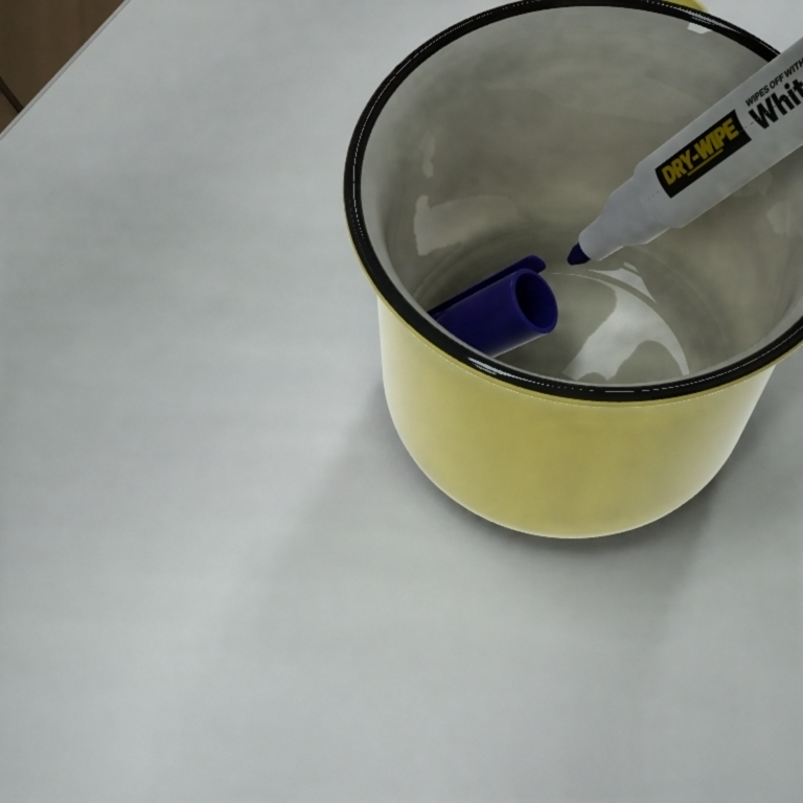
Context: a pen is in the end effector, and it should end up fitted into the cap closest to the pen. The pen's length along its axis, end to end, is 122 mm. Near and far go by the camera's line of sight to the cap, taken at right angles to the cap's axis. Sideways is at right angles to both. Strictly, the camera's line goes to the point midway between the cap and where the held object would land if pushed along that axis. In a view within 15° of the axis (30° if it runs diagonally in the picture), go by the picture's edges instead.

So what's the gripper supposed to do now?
Swing the pen's back end 7° toward the bottom of the picture and 7° away from the viewer, pivoting on its leading end. Shift the pen 4.2 mm toward the bottom of the picture. Then slide it straight in.
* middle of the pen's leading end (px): [569, 262]
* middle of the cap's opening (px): [535, 300]
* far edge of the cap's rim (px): [550, 292]
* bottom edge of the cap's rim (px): [548, 326]
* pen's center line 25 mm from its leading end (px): [650, 202]
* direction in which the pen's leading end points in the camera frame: [-0.52, 0.37, 0.77]
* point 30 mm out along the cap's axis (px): [644, 246]
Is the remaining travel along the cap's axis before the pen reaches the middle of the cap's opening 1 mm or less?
no
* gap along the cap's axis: 13.1 mm
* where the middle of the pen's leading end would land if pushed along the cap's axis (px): [524, 285]
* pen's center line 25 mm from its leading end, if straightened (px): [665, 213]
